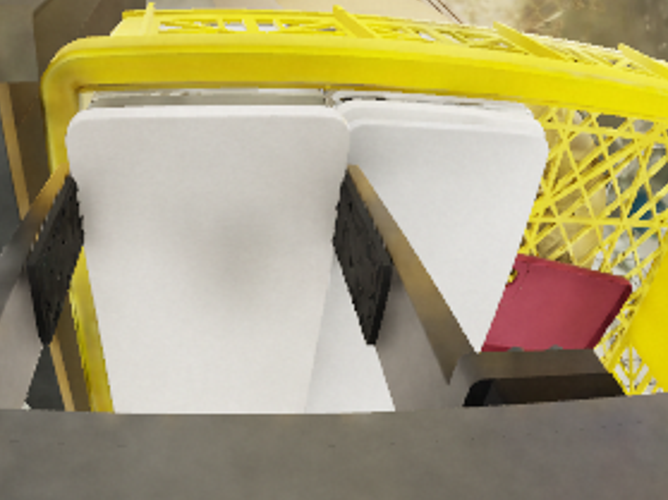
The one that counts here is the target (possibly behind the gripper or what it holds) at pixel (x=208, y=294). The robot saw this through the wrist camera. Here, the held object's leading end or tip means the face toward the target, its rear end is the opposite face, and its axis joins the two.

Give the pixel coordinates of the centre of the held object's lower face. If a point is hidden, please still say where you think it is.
(208, 322)

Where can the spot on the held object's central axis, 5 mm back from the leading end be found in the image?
(208, 333)

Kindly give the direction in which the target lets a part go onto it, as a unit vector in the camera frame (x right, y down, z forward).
[-0.01, -0.63, 0.78]

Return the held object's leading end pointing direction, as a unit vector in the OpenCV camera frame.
[0.02, -0.68, 0.73]

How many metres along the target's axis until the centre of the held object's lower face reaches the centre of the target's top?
0.0169 m

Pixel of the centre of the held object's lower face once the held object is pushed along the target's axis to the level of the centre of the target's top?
(207, 291)

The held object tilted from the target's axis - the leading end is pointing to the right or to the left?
Right

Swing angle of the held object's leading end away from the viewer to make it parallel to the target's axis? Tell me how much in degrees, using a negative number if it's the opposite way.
4

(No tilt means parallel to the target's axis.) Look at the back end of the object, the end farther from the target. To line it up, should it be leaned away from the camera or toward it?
Toward it
